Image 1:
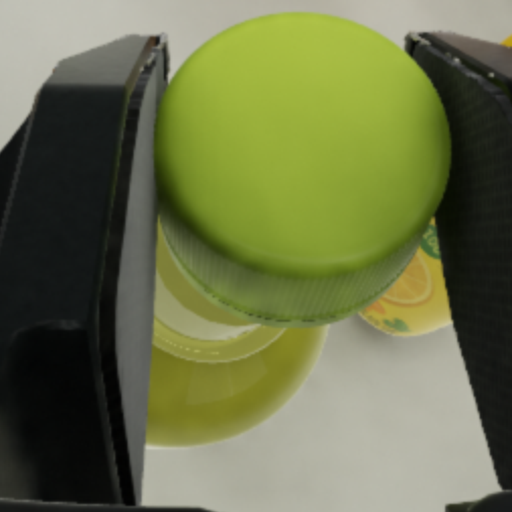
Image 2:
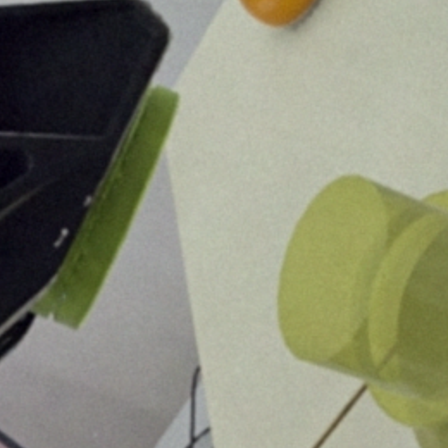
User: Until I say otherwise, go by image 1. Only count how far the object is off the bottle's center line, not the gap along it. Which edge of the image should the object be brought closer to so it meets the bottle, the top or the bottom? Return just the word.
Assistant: top
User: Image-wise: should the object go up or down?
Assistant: Up
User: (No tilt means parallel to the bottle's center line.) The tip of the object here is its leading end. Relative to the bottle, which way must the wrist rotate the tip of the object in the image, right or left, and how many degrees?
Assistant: Left, 13 degrees
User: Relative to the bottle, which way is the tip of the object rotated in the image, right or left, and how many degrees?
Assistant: Right, 13 degrees
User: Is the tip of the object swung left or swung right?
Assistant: It's swung right.
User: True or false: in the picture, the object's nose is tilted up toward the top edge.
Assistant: False
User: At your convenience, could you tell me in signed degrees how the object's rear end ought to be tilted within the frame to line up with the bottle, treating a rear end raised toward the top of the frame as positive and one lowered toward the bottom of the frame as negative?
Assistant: -8°
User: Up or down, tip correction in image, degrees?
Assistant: Up 8°
